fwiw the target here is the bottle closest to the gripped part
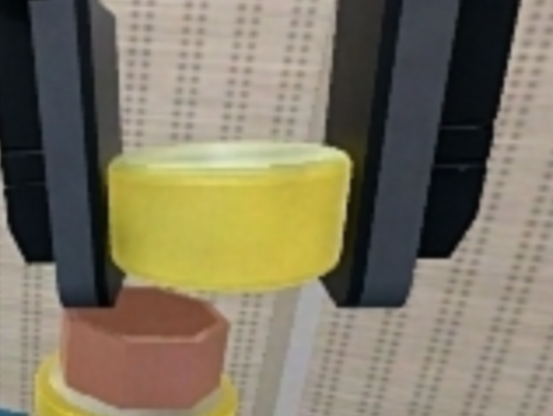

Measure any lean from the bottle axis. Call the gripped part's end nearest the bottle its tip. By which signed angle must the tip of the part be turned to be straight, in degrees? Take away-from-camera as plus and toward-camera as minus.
-2.9°
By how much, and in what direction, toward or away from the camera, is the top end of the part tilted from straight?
2.9° toward the camera
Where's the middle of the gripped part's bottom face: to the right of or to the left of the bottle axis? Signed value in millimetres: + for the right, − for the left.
9.4
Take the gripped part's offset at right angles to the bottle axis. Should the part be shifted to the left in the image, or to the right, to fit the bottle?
It should be shifted to the left.
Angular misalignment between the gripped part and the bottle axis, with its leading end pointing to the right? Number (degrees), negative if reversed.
6.2
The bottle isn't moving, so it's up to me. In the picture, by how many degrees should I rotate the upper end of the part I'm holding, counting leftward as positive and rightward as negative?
-6.2°
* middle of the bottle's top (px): (143, 310)
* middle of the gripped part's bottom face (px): (219, 257)
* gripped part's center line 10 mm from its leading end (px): (222, 182)
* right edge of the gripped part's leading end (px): (336, 258)
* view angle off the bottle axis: 70.3°
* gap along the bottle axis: 8.8 mm
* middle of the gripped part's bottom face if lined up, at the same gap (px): (149, 250)
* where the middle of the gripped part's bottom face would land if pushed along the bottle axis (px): (209, 318)
